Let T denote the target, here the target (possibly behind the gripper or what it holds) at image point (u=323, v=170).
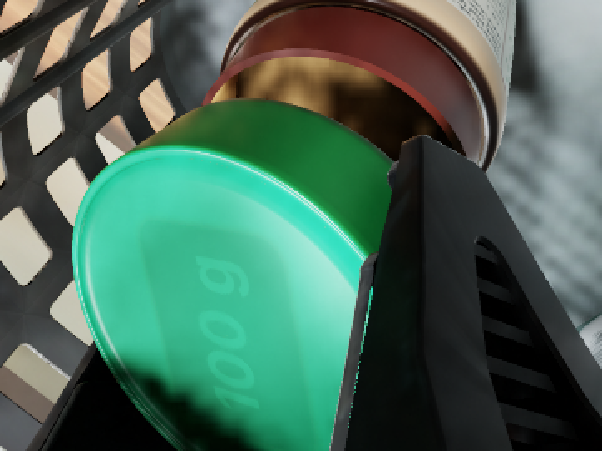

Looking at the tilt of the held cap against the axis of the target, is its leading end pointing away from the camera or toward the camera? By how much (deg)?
Away, 10°
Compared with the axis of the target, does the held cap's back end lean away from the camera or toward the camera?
Toward
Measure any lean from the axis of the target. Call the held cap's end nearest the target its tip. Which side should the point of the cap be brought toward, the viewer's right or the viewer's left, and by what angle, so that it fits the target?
The viewer's left, 12°
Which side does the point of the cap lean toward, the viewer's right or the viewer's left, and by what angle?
The viewer's right, 12°
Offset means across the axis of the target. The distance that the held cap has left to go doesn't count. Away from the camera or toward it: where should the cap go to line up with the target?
Toward it
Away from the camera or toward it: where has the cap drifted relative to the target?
Away from it
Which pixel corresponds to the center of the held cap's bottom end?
(280, 271)
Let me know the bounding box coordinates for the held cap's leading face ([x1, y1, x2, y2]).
[138, 97, 472, 431]
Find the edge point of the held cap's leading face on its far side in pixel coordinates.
(227, 376)
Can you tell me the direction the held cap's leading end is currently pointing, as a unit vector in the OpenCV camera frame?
[0.53, -0.31, 0.79]
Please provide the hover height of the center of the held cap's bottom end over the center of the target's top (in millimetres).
25.8 mm
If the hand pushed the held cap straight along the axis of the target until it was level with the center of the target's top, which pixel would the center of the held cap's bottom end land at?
(321, 179)
